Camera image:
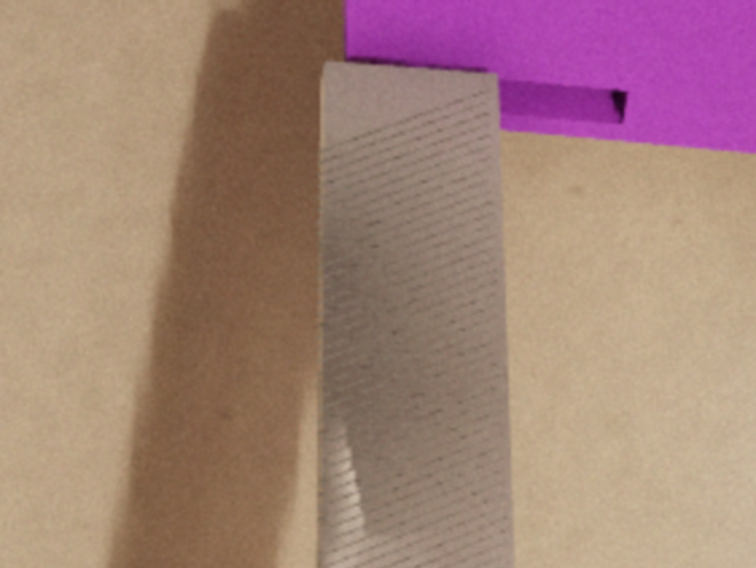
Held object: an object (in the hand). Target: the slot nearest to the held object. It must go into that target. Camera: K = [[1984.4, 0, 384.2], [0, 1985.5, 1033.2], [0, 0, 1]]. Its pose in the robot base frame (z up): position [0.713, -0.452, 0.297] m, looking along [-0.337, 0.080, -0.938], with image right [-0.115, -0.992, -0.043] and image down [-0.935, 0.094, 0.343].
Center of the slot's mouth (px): (529, 99)
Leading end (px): (409, 73)
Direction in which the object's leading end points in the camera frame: [0.00, -0.98, 0.20]
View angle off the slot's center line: 52°
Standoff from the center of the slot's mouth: 2.8 mm
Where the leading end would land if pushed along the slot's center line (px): (411, 52)
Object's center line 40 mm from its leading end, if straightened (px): (374, 393)
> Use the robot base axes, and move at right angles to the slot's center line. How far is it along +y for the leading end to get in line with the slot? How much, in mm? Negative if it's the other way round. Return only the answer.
-12.9
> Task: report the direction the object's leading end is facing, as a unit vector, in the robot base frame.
[0.85, -0.08, -0.53]
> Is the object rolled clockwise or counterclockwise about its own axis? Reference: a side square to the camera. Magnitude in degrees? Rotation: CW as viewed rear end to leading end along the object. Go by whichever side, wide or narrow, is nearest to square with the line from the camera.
Clockwise, 11°
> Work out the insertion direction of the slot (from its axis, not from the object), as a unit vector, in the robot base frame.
[0.82, -0.17, -0.55]
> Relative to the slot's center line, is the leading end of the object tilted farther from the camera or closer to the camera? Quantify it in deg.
Closer, 1°
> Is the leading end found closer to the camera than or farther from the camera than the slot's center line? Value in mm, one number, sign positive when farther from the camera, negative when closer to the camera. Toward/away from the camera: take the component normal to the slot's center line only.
-5.6
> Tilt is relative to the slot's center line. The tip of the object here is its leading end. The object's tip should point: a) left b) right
b
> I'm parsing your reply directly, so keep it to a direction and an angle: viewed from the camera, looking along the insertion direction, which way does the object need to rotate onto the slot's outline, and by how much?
counterclockwise 10°
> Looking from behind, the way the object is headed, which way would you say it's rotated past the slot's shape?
Clockwise.
